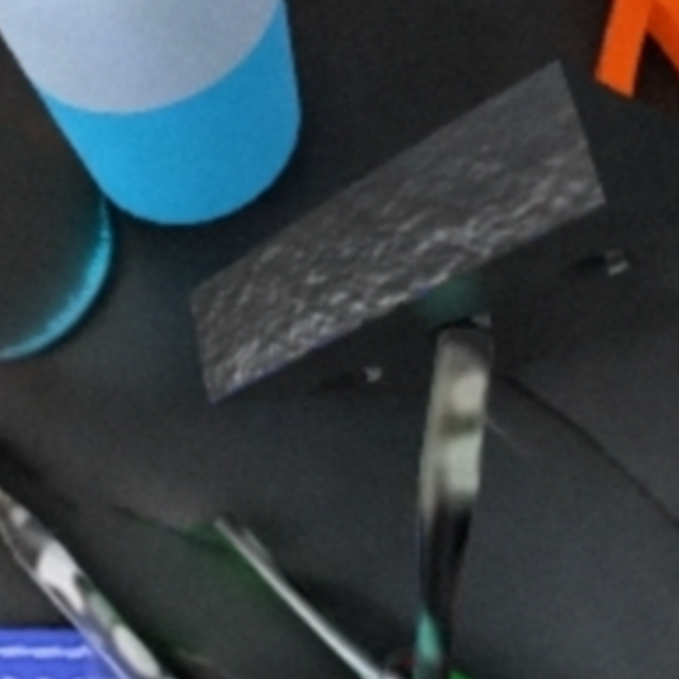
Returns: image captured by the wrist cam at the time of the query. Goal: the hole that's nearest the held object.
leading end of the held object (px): (466, 335)
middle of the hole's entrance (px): (461, 328)
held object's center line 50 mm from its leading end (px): (433, 580)
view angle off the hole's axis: 76 degrees
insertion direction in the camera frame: [-0.25, -0.96, 0.15]
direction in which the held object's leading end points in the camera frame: [0.13, -0.97, 0.19]
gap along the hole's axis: 4.2 mm
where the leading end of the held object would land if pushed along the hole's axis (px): (461, 316)
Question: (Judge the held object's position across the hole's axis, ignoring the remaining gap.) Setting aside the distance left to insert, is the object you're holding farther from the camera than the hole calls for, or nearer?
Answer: Nearer
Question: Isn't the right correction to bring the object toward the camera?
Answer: No
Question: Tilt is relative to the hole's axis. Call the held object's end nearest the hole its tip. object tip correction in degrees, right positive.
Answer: -21
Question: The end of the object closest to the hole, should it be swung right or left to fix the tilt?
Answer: It should be swung left.
